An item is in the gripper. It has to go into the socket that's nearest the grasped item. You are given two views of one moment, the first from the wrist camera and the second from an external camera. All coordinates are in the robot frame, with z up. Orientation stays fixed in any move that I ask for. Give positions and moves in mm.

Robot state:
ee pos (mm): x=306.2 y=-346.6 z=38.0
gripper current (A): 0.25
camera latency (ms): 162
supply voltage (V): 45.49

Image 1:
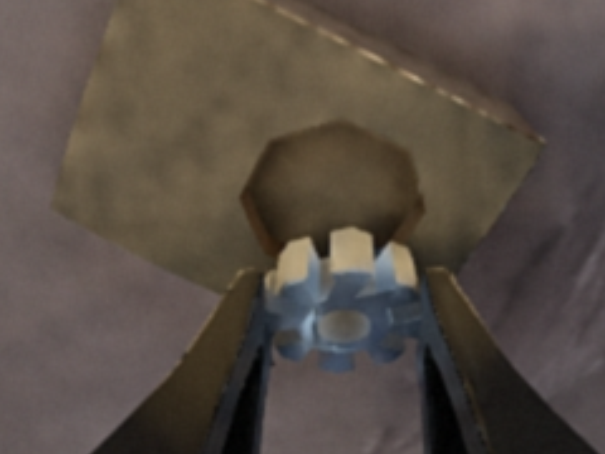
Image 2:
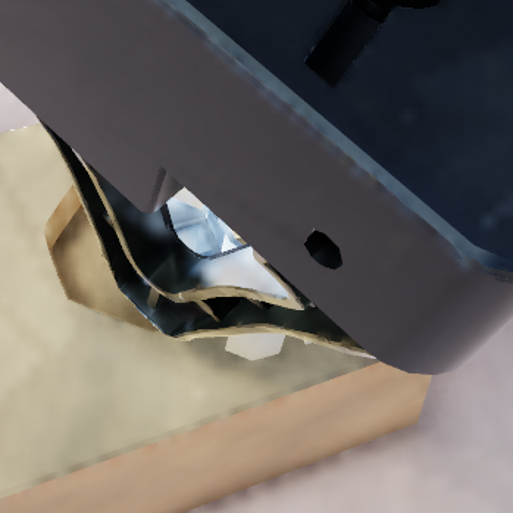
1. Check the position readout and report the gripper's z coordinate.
38.0 mm

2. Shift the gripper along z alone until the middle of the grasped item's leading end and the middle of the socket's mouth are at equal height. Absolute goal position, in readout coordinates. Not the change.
x=306.2 y=-346.6 z=33.9

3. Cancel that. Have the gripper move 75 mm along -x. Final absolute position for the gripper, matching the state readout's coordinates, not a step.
x=231.2 y=-346.6 z=38.0
